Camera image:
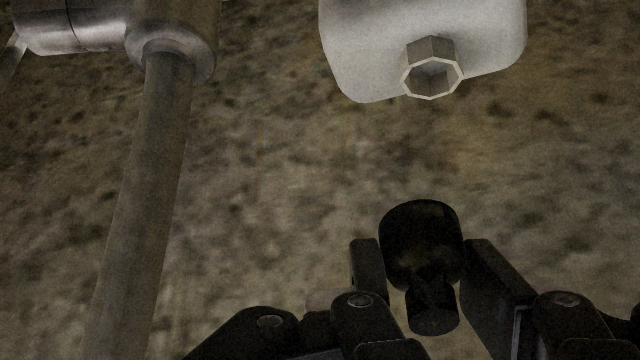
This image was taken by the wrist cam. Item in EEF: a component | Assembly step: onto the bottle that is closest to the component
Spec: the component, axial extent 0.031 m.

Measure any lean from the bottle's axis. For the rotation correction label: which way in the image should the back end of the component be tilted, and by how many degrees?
Left, 3°

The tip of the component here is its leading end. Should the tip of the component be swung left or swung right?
It should be swung right.

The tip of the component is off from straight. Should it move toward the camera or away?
toward

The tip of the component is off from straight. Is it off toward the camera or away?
away

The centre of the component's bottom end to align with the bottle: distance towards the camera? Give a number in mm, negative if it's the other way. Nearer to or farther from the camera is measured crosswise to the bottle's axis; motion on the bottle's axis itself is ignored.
10.6

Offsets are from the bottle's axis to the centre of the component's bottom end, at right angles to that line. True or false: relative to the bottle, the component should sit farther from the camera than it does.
False

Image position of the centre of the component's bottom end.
[418, 226]

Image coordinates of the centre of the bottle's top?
[431, 79]

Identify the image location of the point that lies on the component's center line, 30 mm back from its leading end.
[434, 322]

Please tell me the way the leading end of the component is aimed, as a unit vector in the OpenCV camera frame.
[-0.03, -0.76, 0.65]

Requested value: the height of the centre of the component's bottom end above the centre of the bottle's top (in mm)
45.0 mm

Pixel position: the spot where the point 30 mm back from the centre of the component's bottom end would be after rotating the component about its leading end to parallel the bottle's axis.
[428, 329]

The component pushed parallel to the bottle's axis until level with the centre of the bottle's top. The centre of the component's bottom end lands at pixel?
[405, 104]
